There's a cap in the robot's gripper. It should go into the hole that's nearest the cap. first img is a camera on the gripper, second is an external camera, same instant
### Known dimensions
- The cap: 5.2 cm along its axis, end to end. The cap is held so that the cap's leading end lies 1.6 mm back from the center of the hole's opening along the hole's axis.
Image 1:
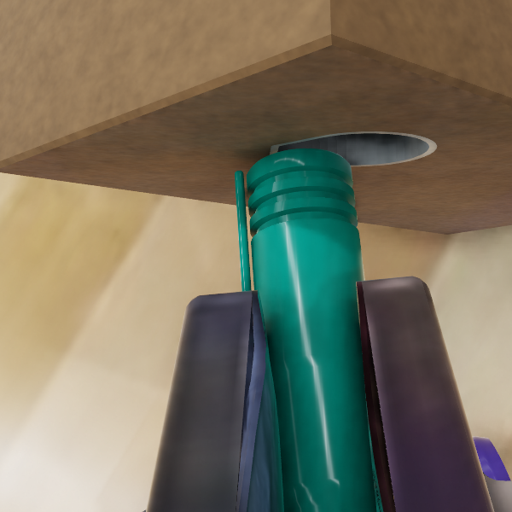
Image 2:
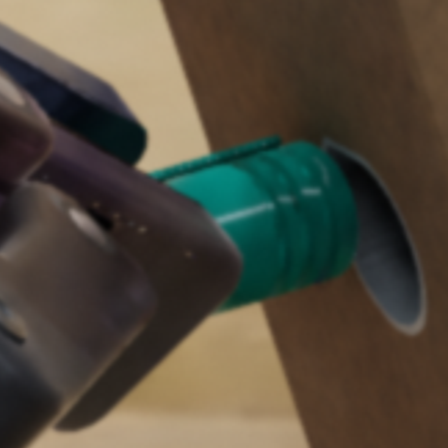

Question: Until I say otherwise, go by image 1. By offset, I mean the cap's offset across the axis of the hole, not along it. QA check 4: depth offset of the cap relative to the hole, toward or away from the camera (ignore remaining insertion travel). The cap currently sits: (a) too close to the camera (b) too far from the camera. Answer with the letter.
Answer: b
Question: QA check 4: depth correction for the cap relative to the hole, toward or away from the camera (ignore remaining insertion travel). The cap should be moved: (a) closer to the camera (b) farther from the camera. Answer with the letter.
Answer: a
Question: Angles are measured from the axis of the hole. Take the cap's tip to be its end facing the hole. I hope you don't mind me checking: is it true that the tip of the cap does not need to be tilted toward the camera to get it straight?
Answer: No
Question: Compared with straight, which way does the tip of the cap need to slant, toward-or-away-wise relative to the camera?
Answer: Toward the camera
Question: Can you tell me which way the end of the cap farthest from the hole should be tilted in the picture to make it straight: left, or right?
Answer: Left
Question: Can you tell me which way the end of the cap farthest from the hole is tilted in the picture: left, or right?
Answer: Right
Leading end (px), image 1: (292, 170)
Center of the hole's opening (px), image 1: (352, 150)
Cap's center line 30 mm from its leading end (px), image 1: (320, 440)
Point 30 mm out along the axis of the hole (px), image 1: (362, 428)
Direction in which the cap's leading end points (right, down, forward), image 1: [-0.11, -0.91, 0.41]
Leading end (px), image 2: (316, 201)
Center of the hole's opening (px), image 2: (372, 232)
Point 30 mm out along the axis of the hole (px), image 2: (52, 359)
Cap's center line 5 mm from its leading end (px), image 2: (267, 217)
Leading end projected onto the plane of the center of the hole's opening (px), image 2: (332, 195)
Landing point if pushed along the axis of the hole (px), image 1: (291, 157)
